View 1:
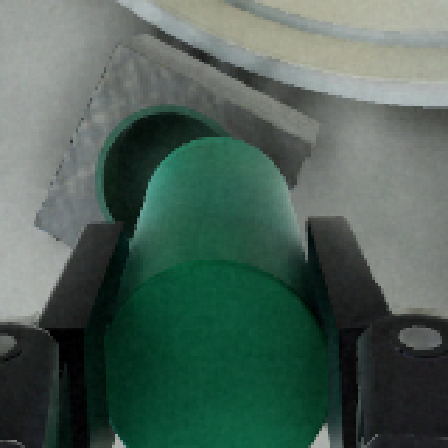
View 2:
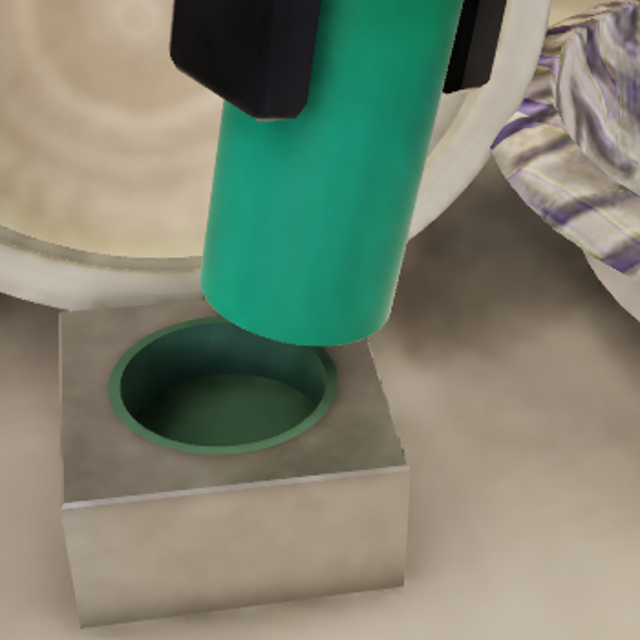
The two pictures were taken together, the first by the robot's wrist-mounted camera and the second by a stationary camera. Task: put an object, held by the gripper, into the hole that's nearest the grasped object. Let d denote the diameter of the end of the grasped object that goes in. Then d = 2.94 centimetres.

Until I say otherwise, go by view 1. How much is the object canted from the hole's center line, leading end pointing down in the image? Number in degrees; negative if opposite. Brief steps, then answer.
Leading end at x=217, y=208
50 mm back along its center line: x=216, y=339
If it were straight, that would be at x=155, y=315
The difference has a component of 20.1 px down in the image
At about 7.37 px/mm, that's 20.1 / 7.37 = 2.7 mm
Its rear end leans asin(2.7 / 50) = 3° that way, so its leading end points up in the image
=> -3
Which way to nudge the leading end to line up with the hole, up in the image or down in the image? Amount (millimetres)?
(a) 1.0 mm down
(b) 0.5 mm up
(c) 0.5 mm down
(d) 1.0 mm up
d
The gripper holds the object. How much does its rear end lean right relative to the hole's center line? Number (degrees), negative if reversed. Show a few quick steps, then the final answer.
Leading end at x=217, y=208
50 mm back along its center line: x=216, y=339
If it were straight, that would be at x=155, y=315
The difference has a component of 60.2 px right
At about 7.17 px/mm, that's 60.2 / 7.17 = 8.4 mm
Its rear end leans asin(8.4 / 50) = 10° that way, so its leading end points left
=> 10
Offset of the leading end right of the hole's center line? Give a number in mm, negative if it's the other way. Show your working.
Leading end at x=217, y=208, hole at x=170, y=184
Gap along the axis ≈ 11.8 mm
Pushed straight in, it lands at x=227, y=192
Its miss has a component of 57.1 px right
Scale that way ≈ 4.49 px/mm
Offset = 57.1 / 4.49 = 12.7 mm
=> 12.7
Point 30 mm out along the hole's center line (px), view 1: x=131, y=227
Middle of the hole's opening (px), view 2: x=224, y=380
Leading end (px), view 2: x=296, y=293
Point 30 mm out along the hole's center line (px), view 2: x=214, y=210
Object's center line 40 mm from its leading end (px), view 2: x=342, y=43
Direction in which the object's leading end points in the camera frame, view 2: [-0.22, 0.80, 0.55]
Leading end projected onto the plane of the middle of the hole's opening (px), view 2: x=296, y=355
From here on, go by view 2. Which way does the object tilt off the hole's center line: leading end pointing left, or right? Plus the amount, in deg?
Left, 10°
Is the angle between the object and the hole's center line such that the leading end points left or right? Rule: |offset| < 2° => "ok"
Left
